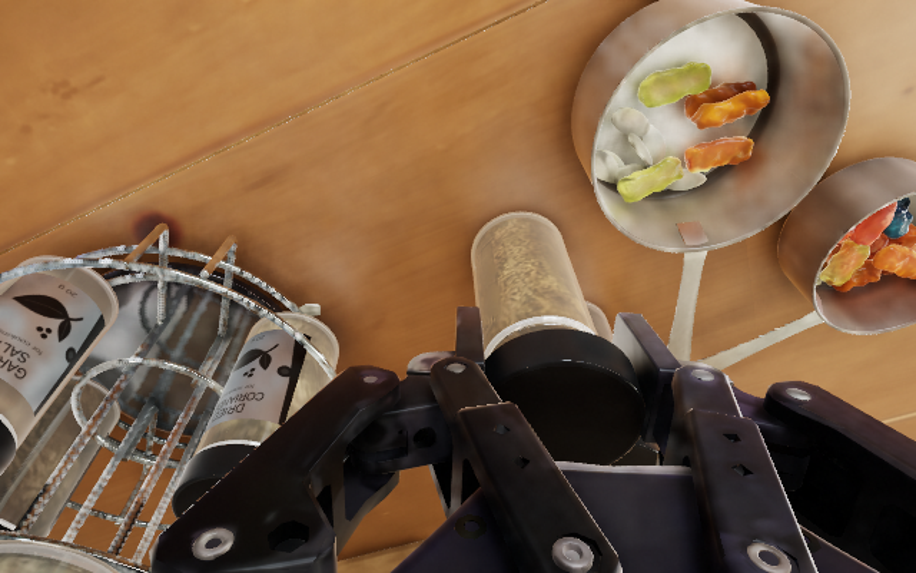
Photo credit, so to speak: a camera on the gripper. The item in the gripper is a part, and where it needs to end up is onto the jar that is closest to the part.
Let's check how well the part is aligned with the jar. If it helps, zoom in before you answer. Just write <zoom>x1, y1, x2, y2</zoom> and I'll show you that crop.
<zoom>310, 90, 720, 500</zoom>
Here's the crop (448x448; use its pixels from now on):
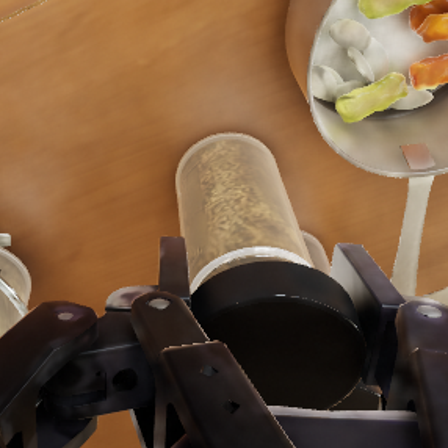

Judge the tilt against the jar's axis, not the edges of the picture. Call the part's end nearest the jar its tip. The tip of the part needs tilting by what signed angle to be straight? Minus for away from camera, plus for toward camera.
+2.3°

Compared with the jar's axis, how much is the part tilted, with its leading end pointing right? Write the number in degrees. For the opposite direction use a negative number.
3.8

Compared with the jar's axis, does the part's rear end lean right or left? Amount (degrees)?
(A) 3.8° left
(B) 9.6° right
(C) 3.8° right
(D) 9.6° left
A

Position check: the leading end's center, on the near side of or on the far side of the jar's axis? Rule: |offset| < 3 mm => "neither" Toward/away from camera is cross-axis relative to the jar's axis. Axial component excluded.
near side

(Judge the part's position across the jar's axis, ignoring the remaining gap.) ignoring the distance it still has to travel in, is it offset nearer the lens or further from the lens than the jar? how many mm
nearer the lens, 23 mm

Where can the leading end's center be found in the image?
(266, 328)

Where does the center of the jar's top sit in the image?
(254, 303)

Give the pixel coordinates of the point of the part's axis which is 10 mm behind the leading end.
(270, 358)

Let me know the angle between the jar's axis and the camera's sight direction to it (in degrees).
45.3°

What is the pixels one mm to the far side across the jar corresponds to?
2.2

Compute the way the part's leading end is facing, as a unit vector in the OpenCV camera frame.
[0.04, -0.56, 0.82]

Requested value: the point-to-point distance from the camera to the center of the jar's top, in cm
19.4 cm

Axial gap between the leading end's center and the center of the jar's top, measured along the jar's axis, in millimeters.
32 mm

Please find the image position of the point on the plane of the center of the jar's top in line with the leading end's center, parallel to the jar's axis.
(247, 249)
